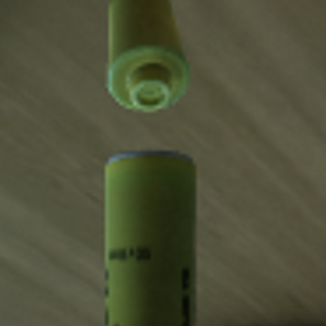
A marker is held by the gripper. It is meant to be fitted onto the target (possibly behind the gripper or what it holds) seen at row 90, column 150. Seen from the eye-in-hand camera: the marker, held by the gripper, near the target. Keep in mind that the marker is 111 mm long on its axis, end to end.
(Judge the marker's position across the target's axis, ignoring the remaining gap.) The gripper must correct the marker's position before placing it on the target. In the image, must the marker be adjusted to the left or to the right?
To the right

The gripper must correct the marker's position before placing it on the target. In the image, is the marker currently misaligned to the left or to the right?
To the left

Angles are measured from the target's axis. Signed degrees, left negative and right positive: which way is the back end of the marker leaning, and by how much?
-7°

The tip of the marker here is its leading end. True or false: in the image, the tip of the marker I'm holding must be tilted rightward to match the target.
False

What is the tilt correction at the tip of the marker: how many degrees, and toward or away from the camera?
28° away from the camera

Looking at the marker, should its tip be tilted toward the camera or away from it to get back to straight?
away

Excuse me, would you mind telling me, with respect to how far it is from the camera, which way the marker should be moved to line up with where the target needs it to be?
Farther from the camera

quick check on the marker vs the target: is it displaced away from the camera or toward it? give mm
toward the camera, 3 mm

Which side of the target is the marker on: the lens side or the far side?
the lens side
